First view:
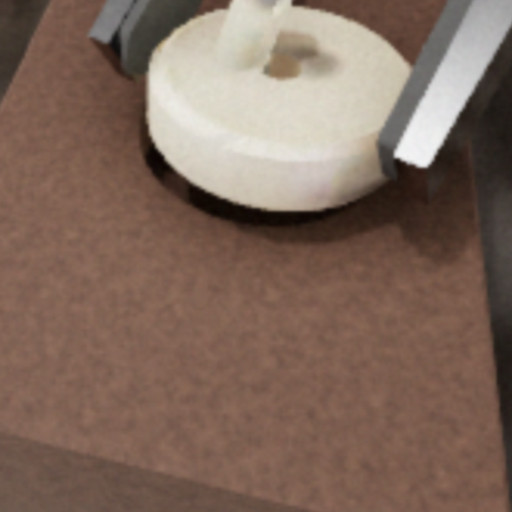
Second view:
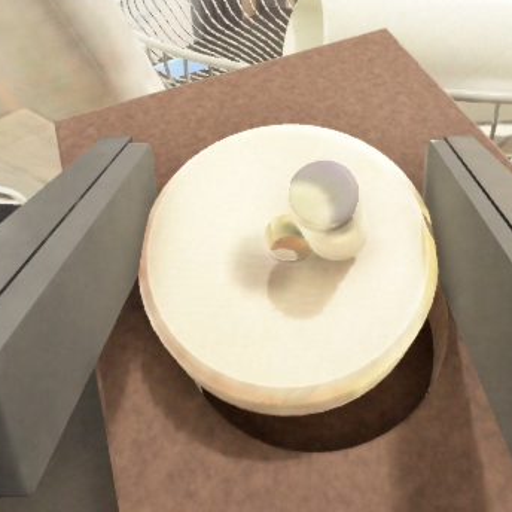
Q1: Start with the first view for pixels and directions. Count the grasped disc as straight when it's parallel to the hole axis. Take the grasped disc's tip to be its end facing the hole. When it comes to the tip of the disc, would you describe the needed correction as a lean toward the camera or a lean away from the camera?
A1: Away
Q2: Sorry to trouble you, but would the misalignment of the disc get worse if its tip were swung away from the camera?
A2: No
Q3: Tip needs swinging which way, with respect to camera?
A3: Away from the camera.
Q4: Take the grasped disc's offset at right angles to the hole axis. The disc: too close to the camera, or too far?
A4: Too close
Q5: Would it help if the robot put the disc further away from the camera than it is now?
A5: Yes
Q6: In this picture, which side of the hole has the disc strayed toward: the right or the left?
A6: It has strayed toward the right.
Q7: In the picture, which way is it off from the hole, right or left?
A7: right
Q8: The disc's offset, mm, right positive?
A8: 2 mm
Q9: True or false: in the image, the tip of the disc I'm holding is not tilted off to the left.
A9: False
